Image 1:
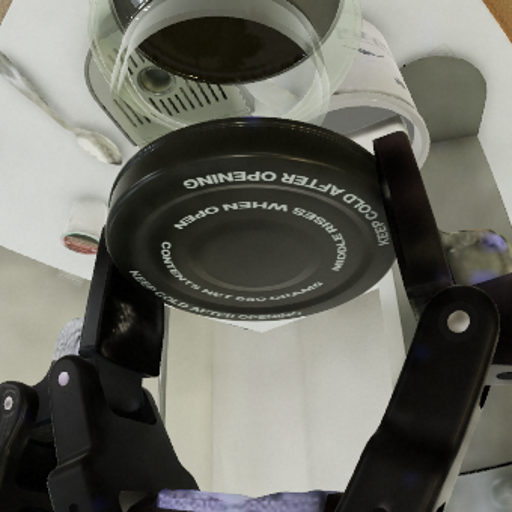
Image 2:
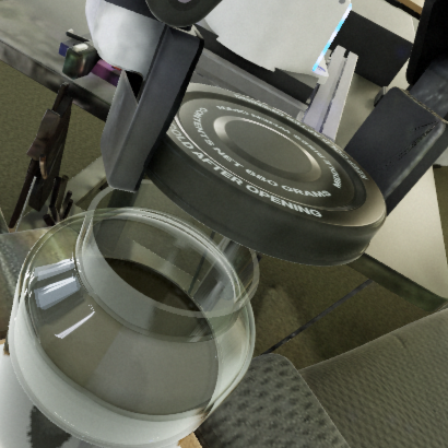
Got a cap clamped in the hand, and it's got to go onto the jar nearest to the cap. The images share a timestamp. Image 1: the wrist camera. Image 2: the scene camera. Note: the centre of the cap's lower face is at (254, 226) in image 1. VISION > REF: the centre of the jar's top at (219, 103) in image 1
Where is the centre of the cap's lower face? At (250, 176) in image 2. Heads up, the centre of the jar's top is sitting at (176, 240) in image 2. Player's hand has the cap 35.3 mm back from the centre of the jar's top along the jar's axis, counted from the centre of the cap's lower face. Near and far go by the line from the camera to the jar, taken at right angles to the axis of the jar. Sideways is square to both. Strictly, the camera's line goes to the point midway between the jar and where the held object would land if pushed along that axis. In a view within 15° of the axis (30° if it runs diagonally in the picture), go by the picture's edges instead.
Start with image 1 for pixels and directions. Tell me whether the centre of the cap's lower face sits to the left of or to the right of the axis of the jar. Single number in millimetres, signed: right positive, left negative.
8.8

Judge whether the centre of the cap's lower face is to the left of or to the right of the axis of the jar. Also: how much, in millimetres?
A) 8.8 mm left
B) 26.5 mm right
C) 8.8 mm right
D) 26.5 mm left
C

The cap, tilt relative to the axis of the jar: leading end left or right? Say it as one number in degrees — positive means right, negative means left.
2

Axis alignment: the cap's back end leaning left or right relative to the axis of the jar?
left

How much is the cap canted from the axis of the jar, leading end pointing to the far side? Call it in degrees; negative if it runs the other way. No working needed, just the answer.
5

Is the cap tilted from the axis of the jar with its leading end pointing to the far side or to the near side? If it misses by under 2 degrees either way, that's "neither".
far side

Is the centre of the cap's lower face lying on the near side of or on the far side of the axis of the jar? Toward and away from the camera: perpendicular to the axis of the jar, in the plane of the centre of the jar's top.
far side

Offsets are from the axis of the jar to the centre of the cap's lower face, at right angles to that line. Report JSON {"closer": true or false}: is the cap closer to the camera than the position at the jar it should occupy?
{"closer": false}
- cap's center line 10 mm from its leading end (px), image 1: (253, 262)
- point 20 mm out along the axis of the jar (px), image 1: (217, 160)
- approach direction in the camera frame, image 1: [-0.02, -0.76, 0.65]
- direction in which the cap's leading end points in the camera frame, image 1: [0.00, -0.70, 0.71]
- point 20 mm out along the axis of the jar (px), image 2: (201, 194)
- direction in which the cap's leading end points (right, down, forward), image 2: [-0.34, 0.73, 0.59]
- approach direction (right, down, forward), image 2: [-0.35, 0.67, 0.65]
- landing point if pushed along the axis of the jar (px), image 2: (196, 263)
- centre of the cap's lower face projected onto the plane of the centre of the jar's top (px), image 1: (251, 117)

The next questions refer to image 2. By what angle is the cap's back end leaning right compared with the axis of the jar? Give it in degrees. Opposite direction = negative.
-2

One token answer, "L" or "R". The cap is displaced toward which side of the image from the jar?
R

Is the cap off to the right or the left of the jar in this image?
The right
